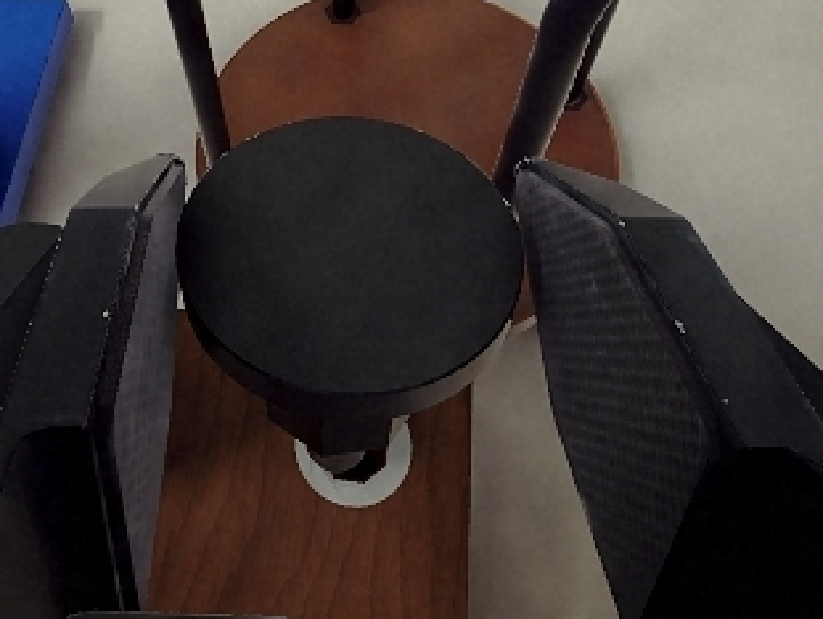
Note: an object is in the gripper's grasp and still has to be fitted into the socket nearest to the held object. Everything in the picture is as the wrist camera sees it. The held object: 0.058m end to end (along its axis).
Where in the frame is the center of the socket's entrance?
(352, 443)

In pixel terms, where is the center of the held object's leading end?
(335, 451)

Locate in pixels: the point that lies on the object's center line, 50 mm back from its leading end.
(344, 274)

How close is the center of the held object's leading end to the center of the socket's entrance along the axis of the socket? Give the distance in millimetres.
Hard to tell when looking along the axis: about 3 to 20 mm. A side view would settle it.

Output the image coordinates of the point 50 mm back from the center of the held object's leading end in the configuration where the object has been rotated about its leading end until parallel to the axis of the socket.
(334, 362)

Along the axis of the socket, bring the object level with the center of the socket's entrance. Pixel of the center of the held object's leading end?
(335, 459)

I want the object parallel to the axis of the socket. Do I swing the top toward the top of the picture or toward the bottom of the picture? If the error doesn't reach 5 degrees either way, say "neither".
down

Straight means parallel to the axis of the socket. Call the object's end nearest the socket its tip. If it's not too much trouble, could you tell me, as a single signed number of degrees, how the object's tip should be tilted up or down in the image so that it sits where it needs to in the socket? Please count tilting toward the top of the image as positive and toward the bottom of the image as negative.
+12.8°

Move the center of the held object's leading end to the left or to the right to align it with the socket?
right

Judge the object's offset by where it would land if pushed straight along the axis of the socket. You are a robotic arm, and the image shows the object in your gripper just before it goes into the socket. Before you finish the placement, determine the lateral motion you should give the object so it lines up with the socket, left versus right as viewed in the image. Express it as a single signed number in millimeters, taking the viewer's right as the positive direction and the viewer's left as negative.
+3.2 mm

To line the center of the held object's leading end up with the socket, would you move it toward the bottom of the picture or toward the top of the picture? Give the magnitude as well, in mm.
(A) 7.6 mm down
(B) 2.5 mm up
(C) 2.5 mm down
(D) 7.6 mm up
B

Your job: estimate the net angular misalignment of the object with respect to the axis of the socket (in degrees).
13.0 degrees
